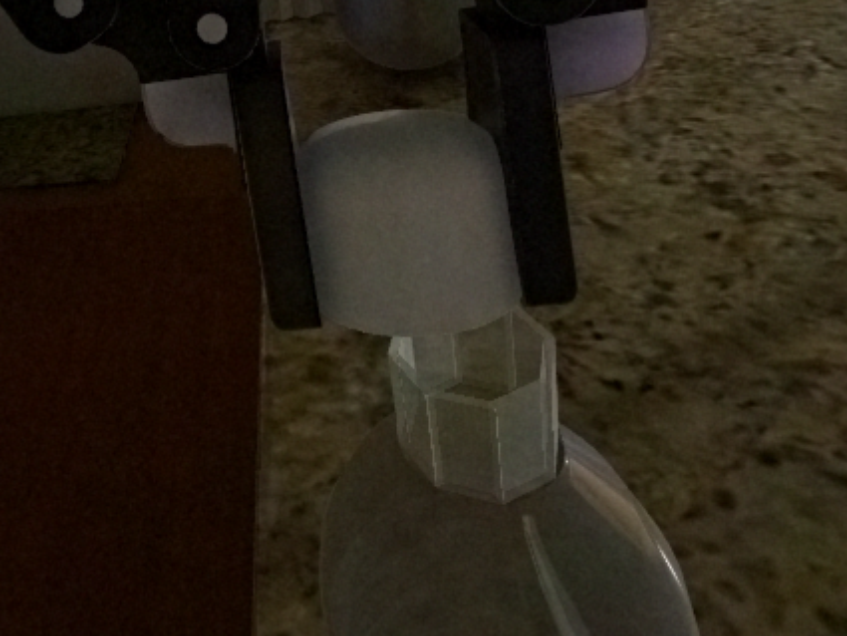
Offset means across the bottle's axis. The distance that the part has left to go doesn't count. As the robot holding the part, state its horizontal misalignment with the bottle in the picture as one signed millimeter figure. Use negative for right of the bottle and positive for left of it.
+7 mm
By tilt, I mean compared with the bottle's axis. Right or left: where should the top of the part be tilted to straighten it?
right
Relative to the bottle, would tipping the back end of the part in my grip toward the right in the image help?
Yes
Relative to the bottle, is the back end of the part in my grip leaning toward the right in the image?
No
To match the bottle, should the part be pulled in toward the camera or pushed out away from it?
Pushed out
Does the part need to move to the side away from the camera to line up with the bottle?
Yes
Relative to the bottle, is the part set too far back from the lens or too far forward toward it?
Too far forward toward the lens, 2 mm.
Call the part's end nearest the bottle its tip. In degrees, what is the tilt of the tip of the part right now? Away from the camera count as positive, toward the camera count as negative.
-15°
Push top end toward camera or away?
toward
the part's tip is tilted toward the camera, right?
yes
